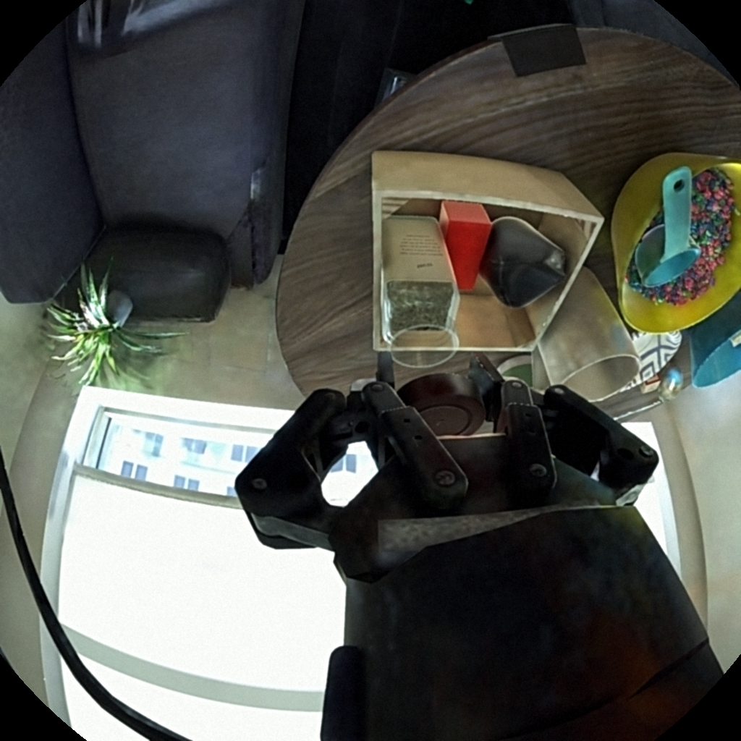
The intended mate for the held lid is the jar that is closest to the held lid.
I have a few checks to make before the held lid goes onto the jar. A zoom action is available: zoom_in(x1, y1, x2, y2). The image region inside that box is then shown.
zoom_in(300, 300, 500, 500)
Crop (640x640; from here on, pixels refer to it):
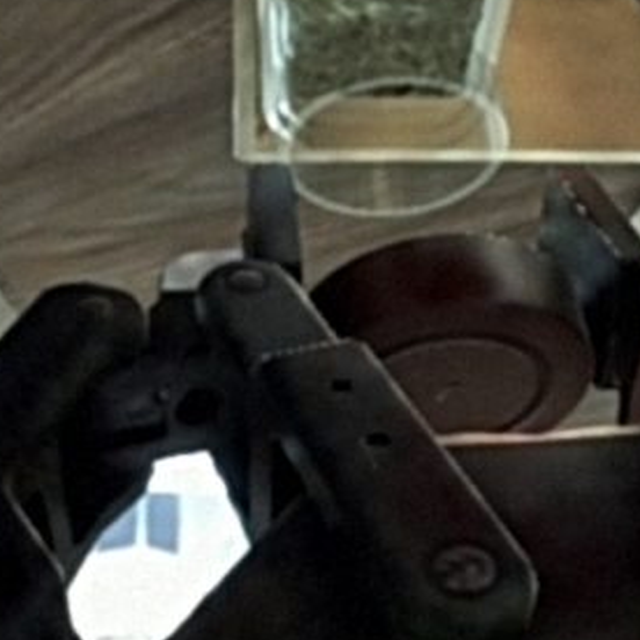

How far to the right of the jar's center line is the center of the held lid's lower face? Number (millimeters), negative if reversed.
+3.5

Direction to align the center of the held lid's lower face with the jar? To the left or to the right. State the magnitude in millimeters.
Left, 3.5 mm

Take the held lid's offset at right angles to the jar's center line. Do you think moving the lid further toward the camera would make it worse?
No

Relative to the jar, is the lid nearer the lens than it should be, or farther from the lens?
Farther

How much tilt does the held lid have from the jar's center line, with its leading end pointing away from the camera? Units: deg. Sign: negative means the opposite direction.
+10

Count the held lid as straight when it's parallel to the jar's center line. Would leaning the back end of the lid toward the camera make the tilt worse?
Yes

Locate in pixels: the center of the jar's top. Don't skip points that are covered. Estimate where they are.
[393, 152]

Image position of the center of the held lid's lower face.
[436, 329]

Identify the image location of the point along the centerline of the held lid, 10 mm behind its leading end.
[444, 383]

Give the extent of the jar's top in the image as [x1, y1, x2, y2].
[279, 75, 508, 216]

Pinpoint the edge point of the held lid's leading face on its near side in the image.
[426, 233]

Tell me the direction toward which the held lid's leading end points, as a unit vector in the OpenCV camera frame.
[0.01, -0.73, 0.68]

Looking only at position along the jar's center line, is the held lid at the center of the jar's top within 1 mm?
No

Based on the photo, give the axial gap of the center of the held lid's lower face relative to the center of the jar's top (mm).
30.8 mm

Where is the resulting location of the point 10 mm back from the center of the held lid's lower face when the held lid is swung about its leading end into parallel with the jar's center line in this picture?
[443, 389]

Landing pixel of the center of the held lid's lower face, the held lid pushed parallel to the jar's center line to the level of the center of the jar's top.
[416, 165]
